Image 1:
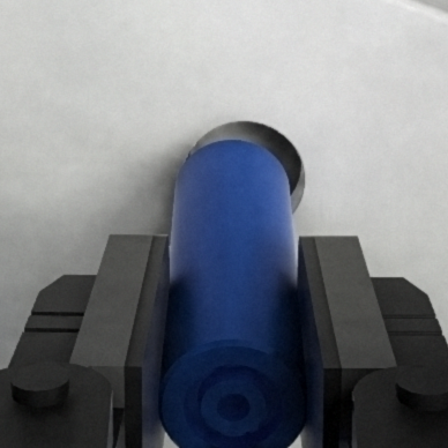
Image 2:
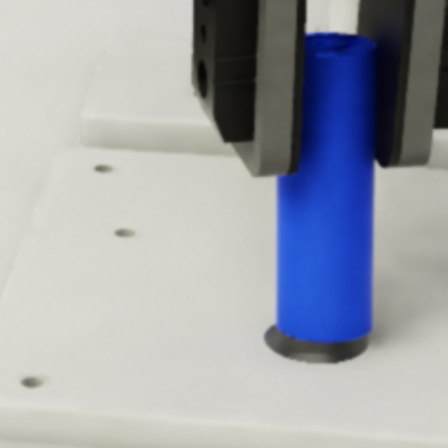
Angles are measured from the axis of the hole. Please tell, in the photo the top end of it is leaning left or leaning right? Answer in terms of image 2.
left
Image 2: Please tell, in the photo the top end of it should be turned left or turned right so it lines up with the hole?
right
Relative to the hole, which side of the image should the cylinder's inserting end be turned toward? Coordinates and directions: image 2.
Left
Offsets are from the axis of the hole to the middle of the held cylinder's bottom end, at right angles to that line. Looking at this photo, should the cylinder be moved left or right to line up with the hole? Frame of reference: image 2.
It should be moved left.
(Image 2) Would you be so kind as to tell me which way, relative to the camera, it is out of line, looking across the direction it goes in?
Away from the camera
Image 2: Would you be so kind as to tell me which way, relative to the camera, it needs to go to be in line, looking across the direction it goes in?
Toward the camera
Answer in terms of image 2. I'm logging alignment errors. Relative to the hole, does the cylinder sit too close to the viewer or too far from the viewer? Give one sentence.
It sits too far from the viewer.
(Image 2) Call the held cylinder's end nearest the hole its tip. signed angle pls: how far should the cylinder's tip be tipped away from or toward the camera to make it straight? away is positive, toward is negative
+7°
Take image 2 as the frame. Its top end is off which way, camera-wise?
Away from the camera.
